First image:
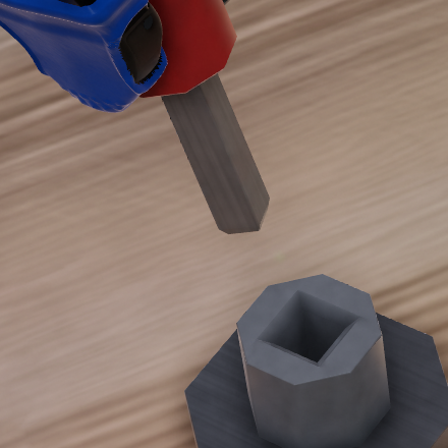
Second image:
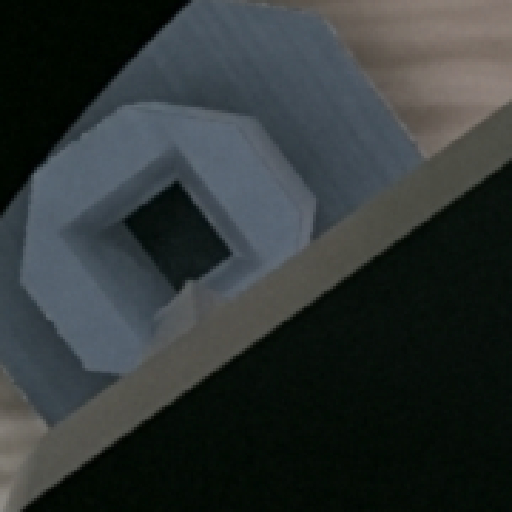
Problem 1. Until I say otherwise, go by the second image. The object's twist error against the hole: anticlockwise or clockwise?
The twist error is anticlockwise.
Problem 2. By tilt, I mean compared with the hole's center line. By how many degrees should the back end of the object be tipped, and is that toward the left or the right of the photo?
9°, toward the left.
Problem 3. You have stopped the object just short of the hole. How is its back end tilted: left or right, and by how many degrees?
Right, 9°
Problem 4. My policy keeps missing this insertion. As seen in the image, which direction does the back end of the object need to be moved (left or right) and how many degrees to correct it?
Left, 9 degrees
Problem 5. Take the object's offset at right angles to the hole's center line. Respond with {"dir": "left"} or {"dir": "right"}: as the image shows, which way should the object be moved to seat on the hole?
{"dir": "left"}
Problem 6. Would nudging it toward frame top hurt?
No
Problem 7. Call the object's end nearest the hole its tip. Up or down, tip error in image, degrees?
Up 13°
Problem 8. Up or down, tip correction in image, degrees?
Down 13°
